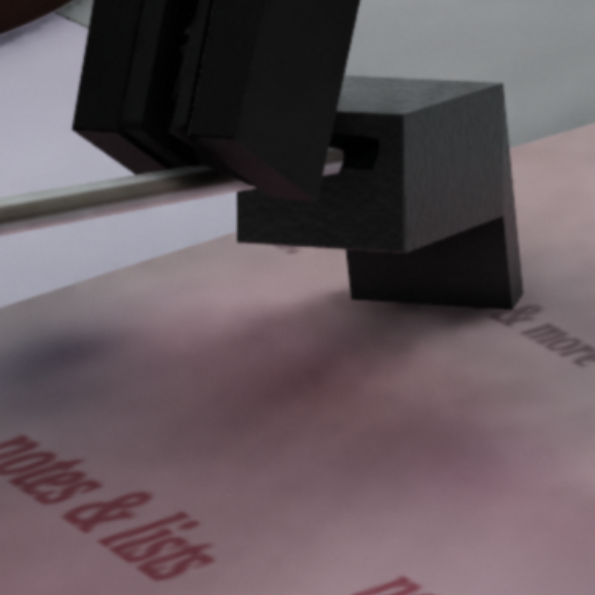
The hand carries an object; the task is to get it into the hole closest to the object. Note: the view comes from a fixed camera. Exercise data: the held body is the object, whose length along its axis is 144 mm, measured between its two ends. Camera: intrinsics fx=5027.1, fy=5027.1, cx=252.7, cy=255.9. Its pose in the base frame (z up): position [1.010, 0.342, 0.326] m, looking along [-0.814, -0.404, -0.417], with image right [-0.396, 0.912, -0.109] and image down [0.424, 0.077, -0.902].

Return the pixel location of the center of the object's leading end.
(325, 158)
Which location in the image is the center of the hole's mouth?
(348, 151)
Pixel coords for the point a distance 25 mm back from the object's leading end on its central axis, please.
(249, 172)
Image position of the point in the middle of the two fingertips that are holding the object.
(197, 159)
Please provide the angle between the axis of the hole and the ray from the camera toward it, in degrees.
24
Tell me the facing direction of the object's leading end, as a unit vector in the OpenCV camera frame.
[0.42, -0.09, 0.90]
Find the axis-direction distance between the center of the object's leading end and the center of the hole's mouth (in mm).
6.4
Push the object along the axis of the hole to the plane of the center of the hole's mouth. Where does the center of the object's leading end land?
(344, 152)
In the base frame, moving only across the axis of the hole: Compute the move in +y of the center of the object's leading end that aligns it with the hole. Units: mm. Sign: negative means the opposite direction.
0.7
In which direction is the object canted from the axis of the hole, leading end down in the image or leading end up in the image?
Down
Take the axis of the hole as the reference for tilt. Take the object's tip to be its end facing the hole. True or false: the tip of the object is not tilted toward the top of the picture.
True
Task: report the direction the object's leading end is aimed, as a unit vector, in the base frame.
[-0.94, 0.02, -0.34]
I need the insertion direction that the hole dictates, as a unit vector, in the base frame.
[-0.96, 0.00, -0.29]
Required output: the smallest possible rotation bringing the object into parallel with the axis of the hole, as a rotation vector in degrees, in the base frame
[0, 3, 1]
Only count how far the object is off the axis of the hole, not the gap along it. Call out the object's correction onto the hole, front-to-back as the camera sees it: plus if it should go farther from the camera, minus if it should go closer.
-0.7 mm
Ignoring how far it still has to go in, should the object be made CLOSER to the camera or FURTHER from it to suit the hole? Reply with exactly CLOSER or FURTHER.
CLOSER
